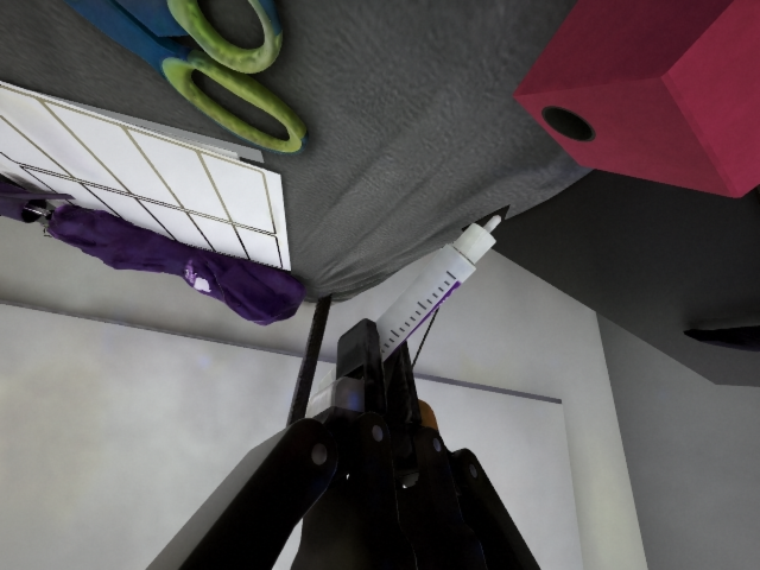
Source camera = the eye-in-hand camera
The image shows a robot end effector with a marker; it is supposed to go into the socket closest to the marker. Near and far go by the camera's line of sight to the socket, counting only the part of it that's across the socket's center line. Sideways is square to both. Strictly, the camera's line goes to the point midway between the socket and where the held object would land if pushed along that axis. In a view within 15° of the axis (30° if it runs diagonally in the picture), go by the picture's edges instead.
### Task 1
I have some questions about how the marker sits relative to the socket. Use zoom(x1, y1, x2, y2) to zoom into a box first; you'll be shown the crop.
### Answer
zoom(370, 80, 640, 350)
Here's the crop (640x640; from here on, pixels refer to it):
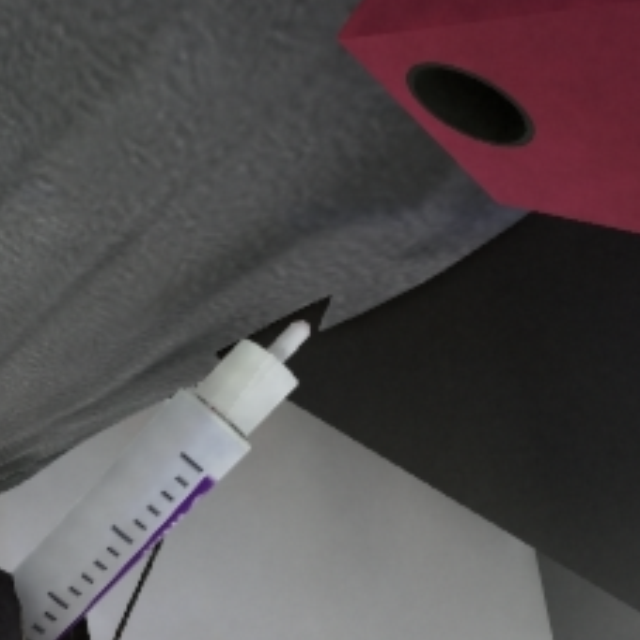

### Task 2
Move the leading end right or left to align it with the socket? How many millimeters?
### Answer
left, 3 mm

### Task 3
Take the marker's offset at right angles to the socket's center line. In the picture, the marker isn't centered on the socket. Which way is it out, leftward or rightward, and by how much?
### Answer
Rightward, 3 mm

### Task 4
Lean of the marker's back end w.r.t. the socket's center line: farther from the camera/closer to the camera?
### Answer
closer
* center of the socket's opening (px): [467, 106]
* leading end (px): [306, 323]
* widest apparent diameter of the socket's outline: 125 px
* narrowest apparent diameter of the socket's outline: 52 px
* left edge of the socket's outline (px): [414, 76]
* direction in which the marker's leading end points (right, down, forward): [0.64, -0.73, -0.25]
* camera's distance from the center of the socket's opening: 10.7 cm
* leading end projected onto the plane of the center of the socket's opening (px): [485, 116]
